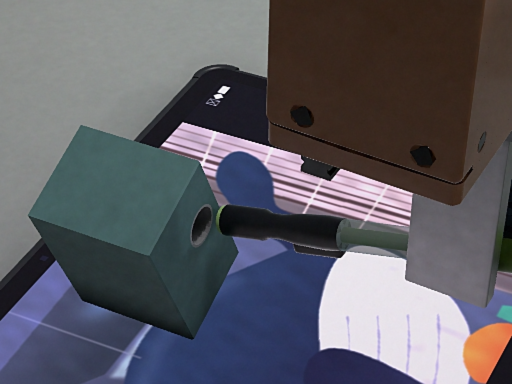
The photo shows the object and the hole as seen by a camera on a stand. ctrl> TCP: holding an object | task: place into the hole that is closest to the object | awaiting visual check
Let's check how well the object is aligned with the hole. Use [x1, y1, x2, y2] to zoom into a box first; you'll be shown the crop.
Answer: [170, 170, 340, 340]
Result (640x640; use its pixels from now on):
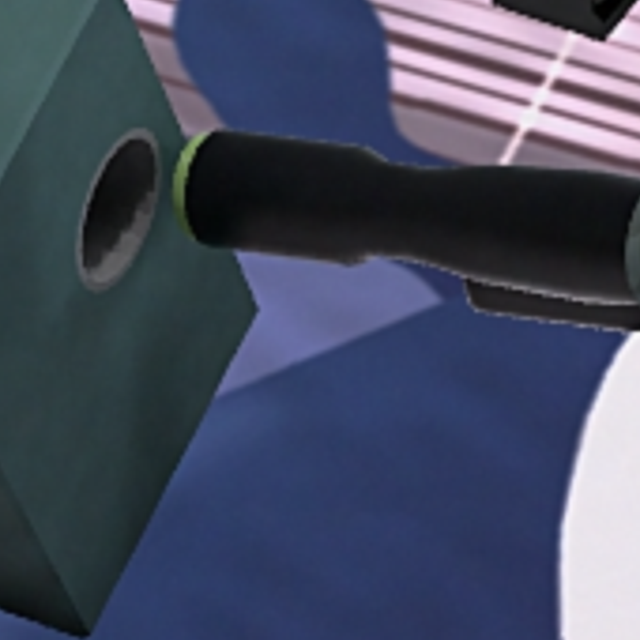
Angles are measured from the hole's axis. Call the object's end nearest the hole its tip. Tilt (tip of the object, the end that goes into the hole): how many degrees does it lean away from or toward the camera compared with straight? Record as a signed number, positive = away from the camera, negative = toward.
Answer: 9.0°
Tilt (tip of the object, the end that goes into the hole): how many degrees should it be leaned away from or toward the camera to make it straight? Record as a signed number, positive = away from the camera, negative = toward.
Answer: -9.0°
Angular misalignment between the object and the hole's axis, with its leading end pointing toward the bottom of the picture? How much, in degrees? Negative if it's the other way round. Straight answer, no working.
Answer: 8.9
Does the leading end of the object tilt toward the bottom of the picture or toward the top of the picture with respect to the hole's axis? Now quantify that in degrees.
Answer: down, 8.9°
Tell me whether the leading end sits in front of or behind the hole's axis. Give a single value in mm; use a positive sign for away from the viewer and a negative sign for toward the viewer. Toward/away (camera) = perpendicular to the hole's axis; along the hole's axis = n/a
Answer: 5
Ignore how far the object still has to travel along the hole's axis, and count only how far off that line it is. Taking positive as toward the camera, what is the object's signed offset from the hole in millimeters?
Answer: -5 mm
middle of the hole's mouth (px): [119, 209]
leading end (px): [201, 186]
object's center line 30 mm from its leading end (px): [534, 228]
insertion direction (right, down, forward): [-0.88, -0.27, 0.38]
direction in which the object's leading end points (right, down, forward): [-0.85, -0.10, 0.51]
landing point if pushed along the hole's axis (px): [158, 172]
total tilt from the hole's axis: 12.6°
